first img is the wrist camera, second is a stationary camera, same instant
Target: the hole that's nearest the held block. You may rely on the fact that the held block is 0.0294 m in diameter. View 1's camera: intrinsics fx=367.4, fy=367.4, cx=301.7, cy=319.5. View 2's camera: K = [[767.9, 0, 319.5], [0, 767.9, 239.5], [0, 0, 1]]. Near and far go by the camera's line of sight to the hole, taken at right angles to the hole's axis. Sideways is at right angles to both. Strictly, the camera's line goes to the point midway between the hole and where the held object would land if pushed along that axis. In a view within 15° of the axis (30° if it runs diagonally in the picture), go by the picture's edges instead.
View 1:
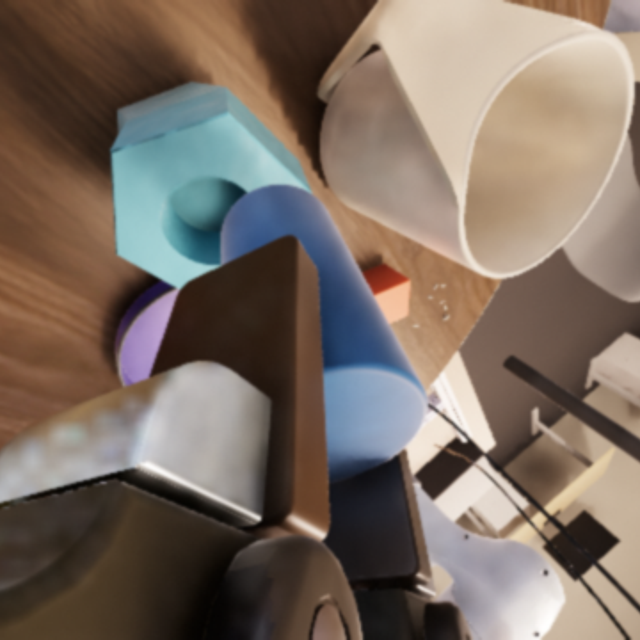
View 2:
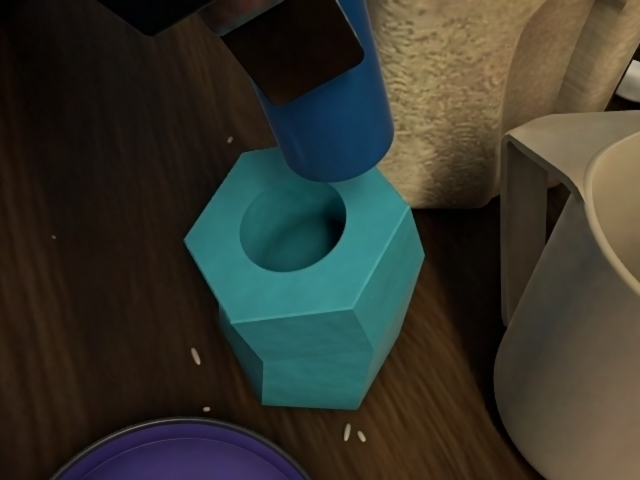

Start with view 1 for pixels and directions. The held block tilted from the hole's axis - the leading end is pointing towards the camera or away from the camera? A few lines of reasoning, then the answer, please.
If it were straight, the held block would be seen about 32° from end-on
It's seen about 29° from end-on
Its rear end leans 32 - 29 = 3° towards the camera, so its leading end points away from the camera
So: away

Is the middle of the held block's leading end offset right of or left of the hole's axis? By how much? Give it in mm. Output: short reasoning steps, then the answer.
Leading end at [278, 238], hole at [212, 224]
Gap along the axis ≈ 27.2 mm
Pushed straight in, it lands at [267, 192]
Its miss has a component of 58.0 px right
Scale that way ≈ 3.15 px/mm
Offset = 58.0 / 3.15 = 18.4 mm
So: 18.4 mm right

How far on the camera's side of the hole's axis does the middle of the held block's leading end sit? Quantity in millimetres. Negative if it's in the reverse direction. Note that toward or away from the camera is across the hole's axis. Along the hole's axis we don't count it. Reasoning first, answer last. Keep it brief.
View 1: leading end at [278, 238], hole at [212, 224]
View 2: leading end at [338, 139], hole at [292, 223]
Let g be the gap along the axis, d the offset away from view 1's camera, and s the offset to the right in view 1
s ≈ 18.4 mm
In view 1 it looks 2.4 mm out along the axis: 0.49 g + 0.86 d - 0.13 s = 2.4
In view 2 it looks 13.0 mm out along the axis: 0.6 g - 0.61 d - 0.52 s = 13.0
Solving: g = 27.4 mm, d = -10.0 mm
So: 10.0
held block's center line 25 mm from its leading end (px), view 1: [293, 295]
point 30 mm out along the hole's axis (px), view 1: [211, 281]
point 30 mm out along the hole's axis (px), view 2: [257, 161]
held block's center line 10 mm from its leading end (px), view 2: [329, 112]
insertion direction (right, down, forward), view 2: [0.26, 0.51, 0.82]
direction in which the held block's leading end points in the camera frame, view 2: [0.24, 0.57, 0.79]
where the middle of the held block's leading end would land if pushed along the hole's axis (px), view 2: [361, 198]
